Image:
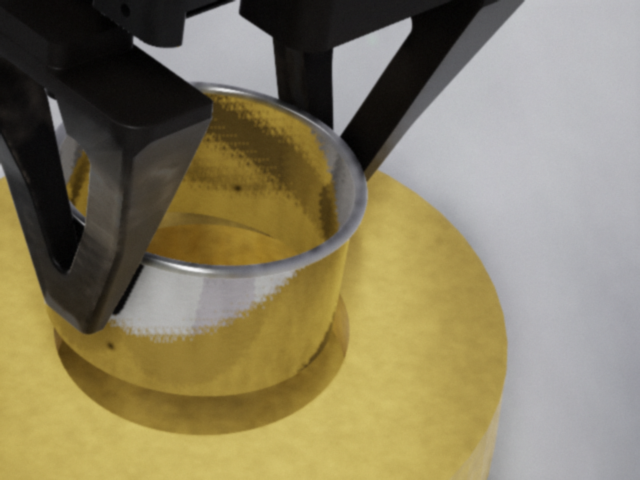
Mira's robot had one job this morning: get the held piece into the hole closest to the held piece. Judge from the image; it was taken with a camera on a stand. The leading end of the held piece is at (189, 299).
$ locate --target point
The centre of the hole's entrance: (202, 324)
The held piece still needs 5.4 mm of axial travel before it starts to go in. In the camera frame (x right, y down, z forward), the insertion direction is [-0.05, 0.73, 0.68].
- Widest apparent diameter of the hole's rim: 295 px
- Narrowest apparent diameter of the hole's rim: 210 px
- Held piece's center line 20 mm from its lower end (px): (199, 228)
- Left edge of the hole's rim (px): (53, 322)
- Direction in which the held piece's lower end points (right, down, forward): [-0.14, 0.79, 0.60]
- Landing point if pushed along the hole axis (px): (189, 316)

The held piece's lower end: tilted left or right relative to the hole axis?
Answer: Left

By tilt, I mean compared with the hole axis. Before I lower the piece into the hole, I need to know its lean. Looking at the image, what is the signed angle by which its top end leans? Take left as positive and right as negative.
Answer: -5°

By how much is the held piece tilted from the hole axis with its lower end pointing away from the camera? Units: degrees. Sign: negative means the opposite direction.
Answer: -6

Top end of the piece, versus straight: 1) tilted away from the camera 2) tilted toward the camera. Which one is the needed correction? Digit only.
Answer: 2

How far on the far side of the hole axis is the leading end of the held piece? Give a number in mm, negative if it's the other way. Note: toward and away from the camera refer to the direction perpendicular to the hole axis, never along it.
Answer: 3

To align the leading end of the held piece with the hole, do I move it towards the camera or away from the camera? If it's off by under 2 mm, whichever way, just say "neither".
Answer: Towards
